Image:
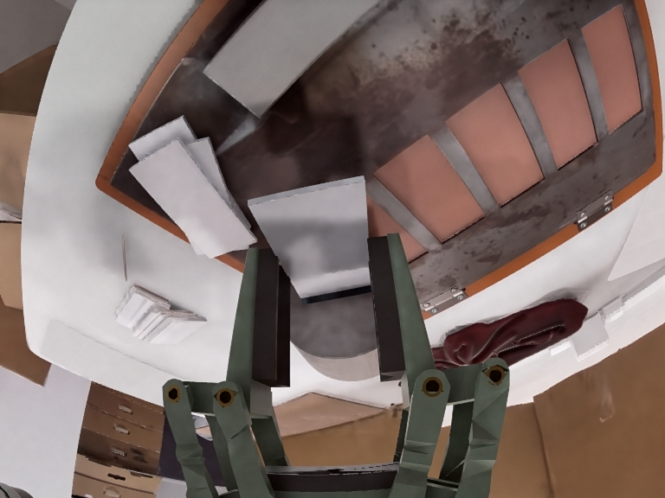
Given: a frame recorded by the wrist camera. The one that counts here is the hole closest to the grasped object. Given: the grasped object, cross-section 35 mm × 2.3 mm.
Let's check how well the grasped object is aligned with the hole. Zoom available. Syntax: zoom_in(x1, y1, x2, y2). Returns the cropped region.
zoom_in(200, 110, 440, 350)
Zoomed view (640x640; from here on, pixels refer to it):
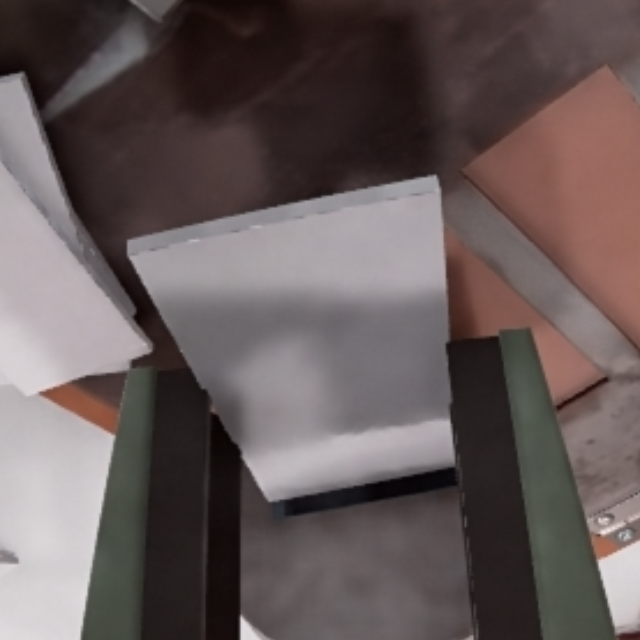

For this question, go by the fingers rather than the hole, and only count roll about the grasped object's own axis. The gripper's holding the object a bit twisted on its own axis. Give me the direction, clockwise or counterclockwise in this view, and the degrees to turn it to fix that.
Clockwise, 6.0°

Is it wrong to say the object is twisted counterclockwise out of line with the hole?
No

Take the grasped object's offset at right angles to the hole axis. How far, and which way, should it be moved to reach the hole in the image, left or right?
2.6 mm right

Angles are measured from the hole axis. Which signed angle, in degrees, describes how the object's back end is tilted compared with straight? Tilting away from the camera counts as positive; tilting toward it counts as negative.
-13.2°

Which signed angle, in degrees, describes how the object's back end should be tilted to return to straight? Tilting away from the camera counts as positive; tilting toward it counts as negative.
+13.2°

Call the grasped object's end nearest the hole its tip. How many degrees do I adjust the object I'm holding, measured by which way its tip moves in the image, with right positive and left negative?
2.3°

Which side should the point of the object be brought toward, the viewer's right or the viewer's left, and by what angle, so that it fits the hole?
The viewer's right, 2.3°
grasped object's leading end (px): (361, 479)
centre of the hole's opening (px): (380, 489)
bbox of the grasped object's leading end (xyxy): [267, 455, 455, 502]
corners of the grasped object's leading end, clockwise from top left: (267, 490), (452, 455), (455, 466), (269, 502)
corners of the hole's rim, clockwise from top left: (284, 497), (476, 460), (480, 480), (284, 517)
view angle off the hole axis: 35.5°
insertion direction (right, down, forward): [0.23, 0.65, 0.72]
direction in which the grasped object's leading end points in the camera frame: [0.12, 0.49, 0.86]
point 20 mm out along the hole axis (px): (355, 425)
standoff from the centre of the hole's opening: 5.0 mm
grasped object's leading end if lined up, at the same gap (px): (374, 474)
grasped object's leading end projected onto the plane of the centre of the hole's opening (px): (367, 493)
